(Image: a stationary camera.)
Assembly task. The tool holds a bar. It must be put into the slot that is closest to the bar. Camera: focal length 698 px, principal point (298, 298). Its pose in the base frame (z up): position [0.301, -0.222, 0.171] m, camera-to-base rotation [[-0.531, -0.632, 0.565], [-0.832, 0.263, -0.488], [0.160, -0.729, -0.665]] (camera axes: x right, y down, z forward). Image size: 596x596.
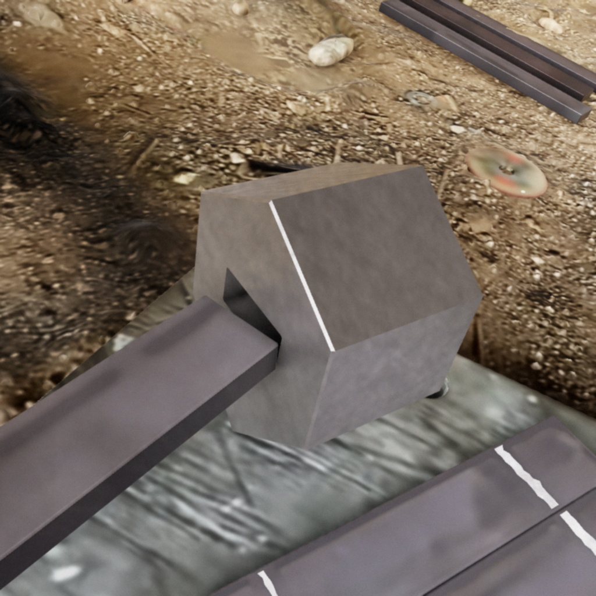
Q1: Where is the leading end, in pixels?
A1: (240, 330)
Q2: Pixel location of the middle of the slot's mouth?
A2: (250, 317)
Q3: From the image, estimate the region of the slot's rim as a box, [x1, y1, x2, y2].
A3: [222, 266, 282, 370]
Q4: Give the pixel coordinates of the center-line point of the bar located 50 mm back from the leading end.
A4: (69, 453)
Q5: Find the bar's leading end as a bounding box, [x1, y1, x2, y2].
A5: [205, 293, 279, 369]
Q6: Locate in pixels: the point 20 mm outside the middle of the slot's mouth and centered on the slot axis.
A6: (177, 340)
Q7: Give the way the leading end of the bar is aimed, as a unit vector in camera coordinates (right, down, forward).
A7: [0.64, -0.47, 0.61]
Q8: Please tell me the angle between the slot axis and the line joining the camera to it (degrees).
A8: 65.0°
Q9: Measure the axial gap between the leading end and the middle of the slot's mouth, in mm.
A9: 4 mm
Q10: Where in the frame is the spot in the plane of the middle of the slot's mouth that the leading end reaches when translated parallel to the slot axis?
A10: (255, 325)
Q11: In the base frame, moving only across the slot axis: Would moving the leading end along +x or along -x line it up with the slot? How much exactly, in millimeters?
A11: +x, 3 mm
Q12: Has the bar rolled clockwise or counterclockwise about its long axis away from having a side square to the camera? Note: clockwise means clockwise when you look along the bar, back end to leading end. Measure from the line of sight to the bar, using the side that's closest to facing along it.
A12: counterclockwise
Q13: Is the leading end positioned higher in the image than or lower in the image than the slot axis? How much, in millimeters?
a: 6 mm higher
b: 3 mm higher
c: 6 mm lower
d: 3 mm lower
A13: d
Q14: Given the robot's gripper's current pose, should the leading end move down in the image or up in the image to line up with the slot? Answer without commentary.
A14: up
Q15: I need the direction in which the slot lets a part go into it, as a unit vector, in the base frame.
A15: [0.00, -1.00, 0.00]
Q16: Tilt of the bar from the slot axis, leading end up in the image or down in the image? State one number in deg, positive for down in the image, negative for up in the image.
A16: -14.7
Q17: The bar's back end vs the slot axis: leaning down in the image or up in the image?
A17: down
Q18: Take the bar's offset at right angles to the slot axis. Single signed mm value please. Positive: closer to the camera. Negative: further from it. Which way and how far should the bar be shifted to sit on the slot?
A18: -1
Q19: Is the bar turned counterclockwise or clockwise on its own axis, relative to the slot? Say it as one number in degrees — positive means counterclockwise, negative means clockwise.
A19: 3.6
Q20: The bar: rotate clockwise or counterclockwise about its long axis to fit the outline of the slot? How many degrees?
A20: clockwise, 3.6°
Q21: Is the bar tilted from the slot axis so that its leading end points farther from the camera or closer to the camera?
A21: farther
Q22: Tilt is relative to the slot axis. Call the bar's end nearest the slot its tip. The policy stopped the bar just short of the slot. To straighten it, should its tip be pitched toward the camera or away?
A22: Its tip should be pitched toward the camera.
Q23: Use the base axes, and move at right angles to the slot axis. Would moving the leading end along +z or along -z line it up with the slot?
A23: +z
